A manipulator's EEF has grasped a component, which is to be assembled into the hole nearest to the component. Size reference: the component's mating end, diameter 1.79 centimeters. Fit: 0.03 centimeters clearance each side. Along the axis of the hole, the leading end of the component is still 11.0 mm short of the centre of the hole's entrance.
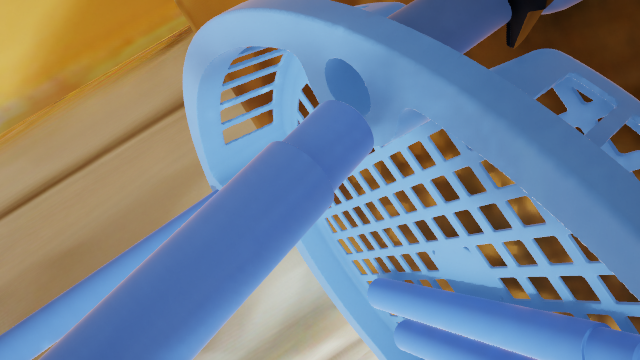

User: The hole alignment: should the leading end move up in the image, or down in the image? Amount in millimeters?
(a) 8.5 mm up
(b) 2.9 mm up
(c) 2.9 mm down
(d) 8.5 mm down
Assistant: a
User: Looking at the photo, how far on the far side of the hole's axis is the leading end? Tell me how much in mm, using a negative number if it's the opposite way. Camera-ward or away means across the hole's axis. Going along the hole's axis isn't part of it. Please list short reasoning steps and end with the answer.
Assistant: Leading end at [347, 126], hole at [347, 88]
Gap along the axis ≈ 11.0 mm
Pushed straight in, it lands at [377, 105]
Its miss has a component of 15.8 px toward the camera
Scale that way ≈ 1.9 px/mm
Offset = 15.8 / 1.9 = 8.3 mm
=> -8.3
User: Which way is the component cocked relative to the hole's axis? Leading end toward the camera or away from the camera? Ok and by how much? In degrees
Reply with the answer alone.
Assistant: Away, 7°
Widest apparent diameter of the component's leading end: 68 px
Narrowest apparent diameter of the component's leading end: 39 px
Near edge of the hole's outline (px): [361, 77]
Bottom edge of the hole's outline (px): [365, 116]
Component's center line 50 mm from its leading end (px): [213, 263]
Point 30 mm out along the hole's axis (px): [263, 143]
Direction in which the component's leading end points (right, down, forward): [0.61, -0.64, 0.47]
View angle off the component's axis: 56°
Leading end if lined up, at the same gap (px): [317, 107]
